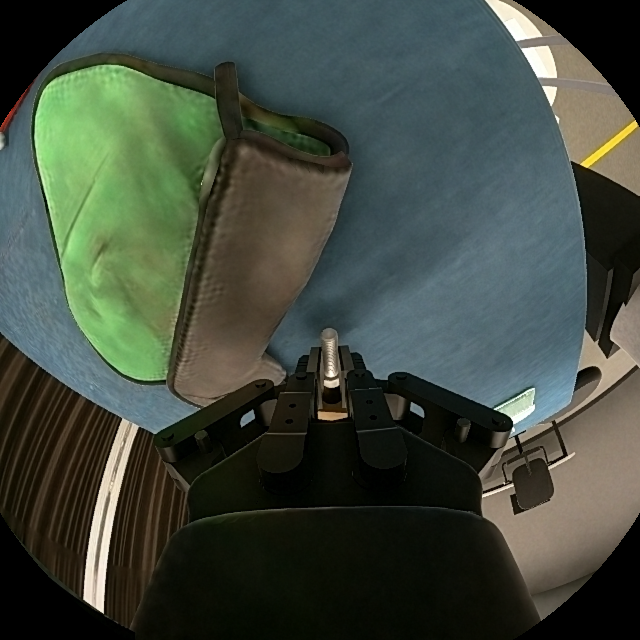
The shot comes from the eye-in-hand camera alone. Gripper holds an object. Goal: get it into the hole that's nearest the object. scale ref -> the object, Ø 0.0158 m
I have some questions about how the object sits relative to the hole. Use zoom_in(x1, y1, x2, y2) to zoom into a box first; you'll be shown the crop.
zoom_in(260, 310, 380, 430)
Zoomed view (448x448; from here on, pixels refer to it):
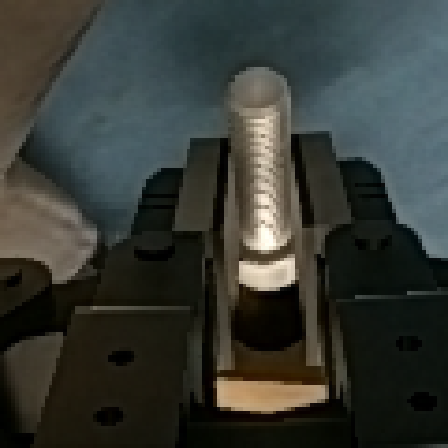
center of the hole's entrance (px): (271, 311)
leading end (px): (266, 255)
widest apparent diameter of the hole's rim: 91 px
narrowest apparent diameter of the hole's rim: 76 px
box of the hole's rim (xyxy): [227, 273, 317, 351]
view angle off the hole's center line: 31 degrees
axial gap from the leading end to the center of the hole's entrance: 2.3 mm
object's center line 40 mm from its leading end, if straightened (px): (221, 119)
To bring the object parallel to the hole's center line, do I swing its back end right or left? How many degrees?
left, 7 degrees
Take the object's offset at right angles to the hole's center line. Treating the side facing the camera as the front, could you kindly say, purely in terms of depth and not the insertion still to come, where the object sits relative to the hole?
Behind it
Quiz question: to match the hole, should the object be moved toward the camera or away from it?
Toward it
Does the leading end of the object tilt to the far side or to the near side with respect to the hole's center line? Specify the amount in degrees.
far side, 6 degrees
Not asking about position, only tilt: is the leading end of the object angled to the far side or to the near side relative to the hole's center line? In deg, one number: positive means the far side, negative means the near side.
+6
